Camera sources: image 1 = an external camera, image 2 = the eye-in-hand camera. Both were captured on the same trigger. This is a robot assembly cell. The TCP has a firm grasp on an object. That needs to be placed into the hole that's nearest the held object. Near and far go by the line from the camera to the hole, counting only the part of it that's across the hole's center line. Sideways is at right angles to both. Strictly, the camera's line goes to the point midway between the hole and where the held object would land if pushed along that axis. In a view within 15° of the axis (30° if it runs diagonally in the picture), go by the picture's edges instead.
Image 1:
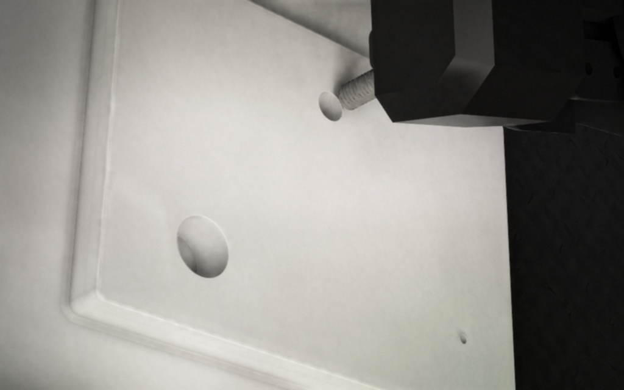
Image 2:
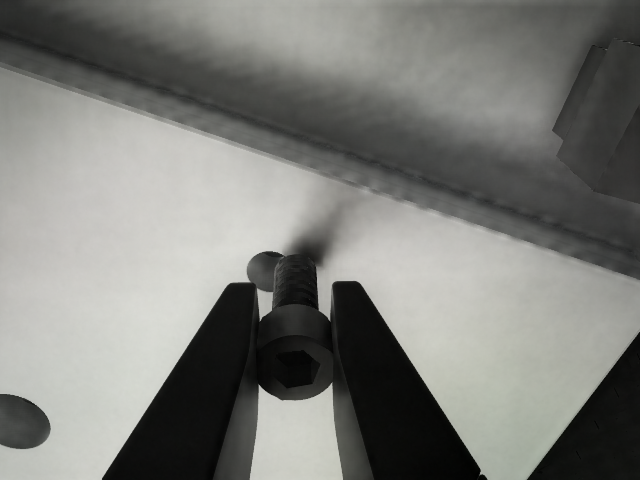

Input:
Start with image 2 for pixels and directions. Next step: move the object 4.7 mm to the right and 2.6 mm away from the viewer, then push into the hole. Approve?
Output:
No. That move goes the wrong way. Swing the object's rear end 3° to the left, pivoting on its leading end. Move the object 4.7 mm to the left and 2.6 mm away from the viewer. Then slide it straight in.
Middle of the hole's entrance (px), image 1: (330, 106)
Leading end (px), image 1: (347, 97)
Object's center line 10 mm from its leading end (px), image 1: (371, 84)
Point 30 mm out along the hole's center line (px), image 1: (403, 66)
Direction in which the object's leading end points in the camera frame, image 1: [-0.70, 0.33, 0.64]
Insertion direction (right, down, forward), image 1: [-0.66, 0.33, 0.67]
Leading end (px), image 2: (295, 270)
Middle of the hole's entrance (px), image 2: (270, 272)
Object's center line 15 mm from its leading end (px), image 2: (295, 316)
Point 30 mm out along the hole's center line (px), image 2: (251, 376)
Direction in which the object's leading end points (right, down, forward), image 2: [-0.04, -0.46, 0.89]
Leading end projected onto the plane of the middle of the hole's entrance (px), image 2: (296, 264)
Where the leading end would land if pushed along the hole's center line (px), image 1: (341, 100)
